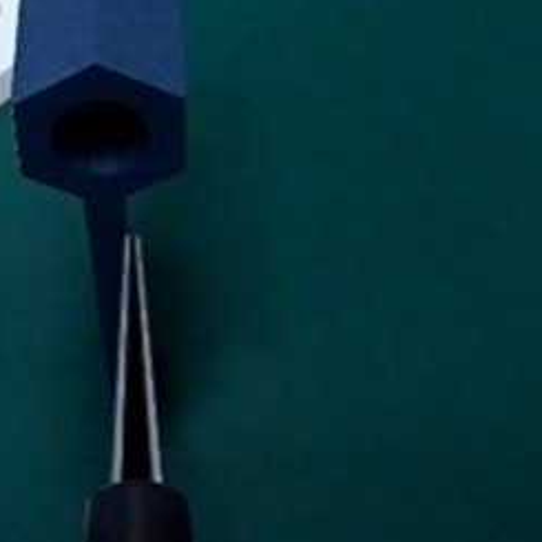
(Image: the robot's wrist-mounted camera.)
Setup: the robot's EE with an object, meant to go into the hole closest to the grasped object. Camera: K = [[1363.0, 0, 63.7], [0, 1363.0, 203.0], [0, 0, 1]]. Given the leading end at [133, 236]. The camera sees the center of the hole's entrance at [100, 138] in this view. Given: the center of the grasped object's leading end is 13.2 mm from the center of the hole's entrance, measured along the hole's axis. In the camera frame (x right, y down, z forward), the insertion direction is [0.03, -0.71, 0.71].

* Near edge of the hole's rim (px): [99, 101]
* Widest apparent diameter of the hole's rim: 99 px
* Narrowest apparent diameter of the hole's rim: 73 px
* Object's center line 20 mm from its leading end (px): [137, 463]
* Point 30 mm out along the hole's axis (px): [96, 398]
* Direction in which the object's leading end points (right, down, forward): [0.01, -0.89, 0.45]
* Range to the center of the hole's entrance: 12.7 cm
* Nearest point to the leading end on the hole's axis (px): [98, 241]
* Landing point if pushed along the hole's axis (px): [132, 133]
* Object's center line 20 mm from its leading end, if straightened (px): [135, 427]

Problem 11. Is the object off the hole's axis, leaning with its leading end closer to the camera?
Yes

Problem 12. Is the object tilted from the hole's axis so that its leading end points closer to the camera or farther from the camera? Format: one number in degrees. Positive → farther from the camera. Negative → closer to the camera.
-18.1

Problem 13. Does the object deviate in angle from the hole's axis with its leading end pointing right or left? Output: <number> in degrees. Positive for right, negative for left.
-0.8

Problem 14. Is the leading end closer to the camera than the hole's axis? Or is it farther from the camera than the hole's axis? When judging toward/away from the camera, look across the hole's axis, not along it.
Closer
